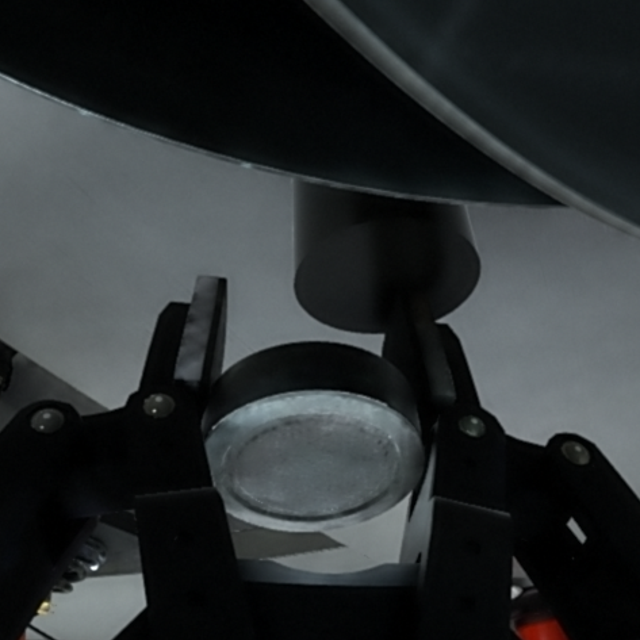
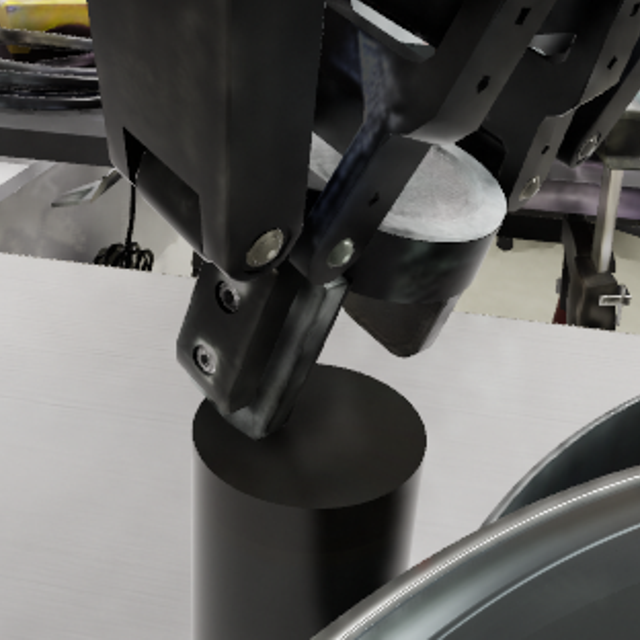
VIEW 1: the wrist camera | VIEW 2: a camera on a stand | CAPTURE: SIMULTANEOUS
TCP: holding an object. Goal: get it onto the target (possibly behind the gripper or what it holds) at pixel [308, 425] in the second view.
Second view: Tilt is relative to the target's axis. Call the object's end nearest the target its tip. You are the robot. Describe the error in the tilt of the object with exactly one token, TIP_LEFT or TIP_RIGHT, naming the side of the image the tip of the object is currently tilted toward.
TIP_LEFT

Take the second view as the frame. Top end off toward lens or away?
toward

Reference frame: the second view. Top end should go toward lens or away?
away

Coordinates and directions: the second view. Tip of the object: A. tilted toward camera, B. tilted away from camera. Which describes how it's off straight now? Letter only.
B

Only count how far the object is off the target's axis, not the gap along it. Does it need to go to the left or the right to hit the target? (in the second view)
left

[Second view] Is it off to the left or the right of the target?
right

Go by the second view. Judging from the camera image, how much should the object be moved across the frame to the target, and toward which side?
7.6 mm toward the left

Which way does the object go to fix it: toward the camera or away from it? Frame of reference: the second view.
Toward the camera, 16.7 mm.

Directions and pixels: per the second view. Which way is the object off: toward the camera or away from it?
Away from the camera, 16.7 mm.

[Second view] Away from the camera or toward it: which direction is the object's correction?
Toward the camera.
